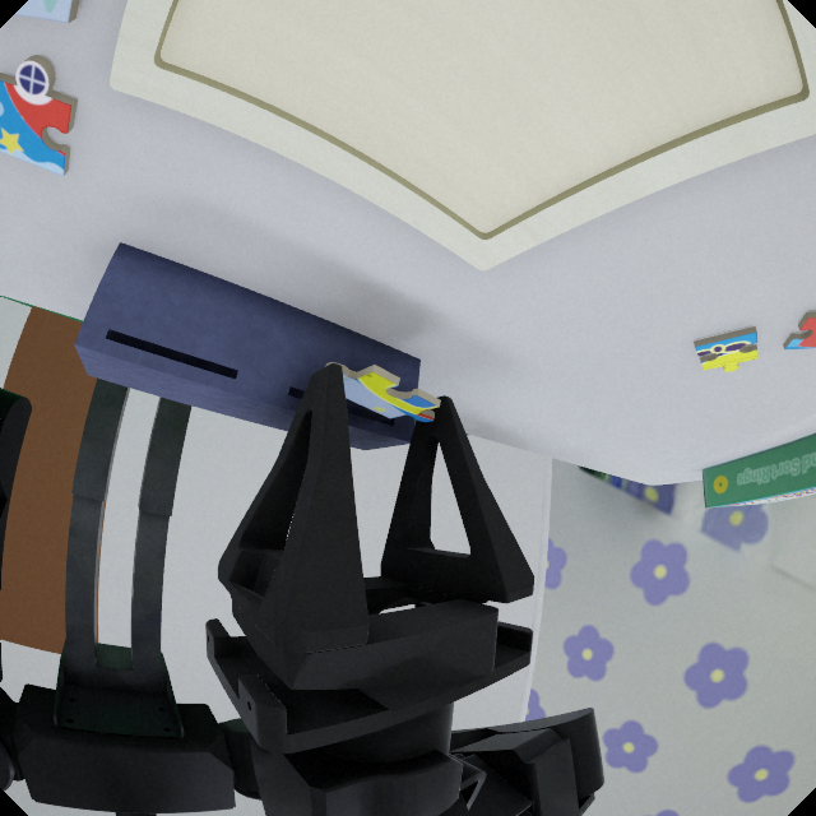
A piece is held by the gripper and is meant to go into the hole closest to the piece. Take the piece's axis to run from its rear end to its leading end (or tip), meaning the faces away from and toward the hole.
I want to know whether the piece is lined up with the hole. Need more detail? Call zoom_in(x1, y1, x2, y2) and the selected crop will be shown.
zoom_in(250, 320, 460, 530)
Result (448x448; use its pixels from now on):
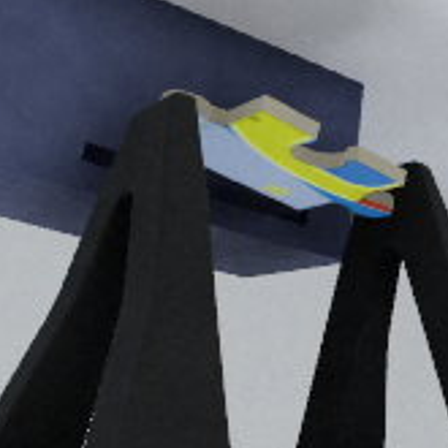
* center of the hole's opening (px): (203, 187)
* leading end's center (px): (237, 174)
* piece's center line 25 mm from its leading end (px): (324, 146)
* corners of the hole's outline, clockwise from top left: (85, 141), (308, 210), (306, 226), (81, 160)
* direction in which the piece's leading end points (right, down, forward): [-0.64, 0.16, 0.75]
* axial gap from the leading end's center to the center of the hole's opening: 6 mm
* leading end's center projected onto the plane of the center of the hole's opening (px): (219, 181)
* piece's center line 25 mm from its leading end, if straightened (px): (323, 145)
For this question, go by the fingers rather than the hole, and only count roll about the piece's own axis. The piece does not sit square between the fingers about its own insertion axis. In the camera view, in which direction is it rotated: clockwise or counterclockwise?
Clockwise
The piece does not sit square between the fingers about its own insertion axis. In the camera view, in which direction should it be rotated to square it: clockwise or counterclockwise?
Counterclockwise
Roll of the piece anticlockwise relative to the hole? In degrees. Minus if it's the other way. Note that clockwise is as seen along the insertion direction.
-7
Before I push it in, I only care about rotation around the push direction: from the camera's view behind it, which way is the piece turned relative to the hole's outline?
Clockwise
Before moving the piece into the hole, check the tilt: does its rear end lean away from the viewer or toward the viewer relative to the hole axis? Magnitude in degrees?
0°
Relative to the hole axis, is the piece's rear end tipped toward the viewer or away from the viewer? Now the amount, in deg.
0°
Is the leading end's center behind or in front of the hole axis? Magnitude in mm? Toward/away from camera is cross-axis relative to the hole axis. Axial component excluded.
behind, 4 mm
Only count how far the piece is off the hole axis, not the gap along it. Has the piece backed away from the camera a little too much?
Yes
